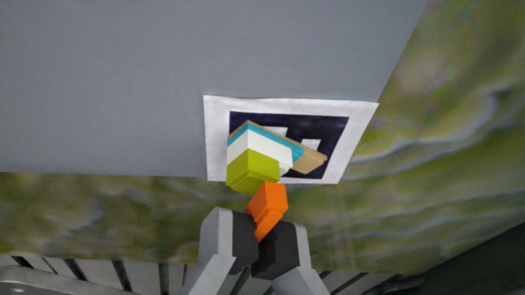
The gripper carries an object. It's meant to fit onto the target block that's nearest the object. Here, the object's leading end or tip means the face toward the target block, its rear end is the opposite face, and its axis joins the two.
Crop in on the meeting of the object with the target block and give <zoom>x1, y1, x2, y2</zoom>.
<zoom>190, 140, 310, 260</zoom>
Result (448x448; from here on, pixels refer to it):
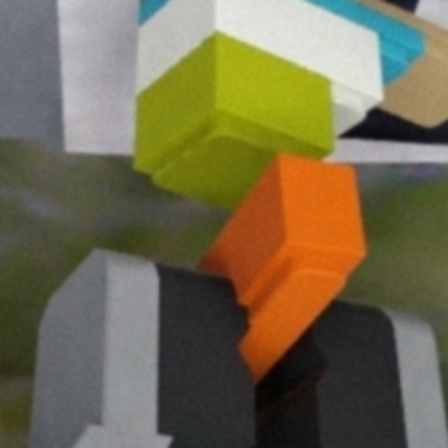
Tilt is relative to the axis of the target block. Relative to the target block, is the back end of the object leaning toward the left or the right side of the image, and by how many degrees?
Toward the right side, 3 degrees
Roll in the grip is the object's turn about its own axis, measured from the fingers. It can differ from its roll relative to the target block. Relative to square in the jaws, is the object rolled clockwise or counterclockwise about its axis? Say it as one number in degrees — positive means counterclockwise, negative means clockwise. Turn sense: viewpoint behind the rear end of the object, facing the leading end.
6
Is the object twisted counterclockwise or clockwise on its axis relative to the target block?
Counterclockwise
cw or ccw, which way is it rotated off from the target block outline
ccw
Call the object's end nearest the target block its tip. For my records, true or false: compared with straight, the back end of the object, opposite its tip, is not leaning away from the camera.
True
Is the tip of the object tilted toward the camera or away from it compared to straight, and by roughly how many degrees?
Away from the camera, 5°
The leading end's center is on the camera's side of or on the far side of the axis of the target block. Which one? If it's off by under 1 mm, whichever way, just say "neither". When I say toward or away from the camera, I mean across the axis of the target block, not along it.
Camera's side
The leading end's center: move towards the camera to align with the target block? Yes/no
No
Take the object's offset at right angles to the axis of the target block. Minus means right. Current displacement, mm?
-1.7 mm
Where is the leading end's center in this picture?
(250, 246)
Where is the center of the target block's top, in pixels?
(233, 176)
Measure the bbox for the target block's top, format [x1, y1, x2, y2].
[143, 129, 324, 218]
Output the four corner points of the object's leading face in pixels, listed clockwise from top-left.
(278, 151), (354, 166), (227, 324), (160, 315)
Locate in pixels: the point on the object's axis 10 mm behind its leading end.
(257, 336)
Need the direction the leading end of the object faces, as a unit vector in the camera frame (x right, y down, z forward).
[-0.07, -0.75, 0.65]
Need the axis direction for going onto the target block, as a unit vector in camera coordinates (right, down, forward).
[-0.02, -0.81, 0.59]
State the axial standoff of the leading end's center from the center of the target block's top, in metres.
0.0100 m
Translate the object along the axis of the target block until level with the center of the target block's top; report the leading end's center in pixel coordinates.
(249, 160)
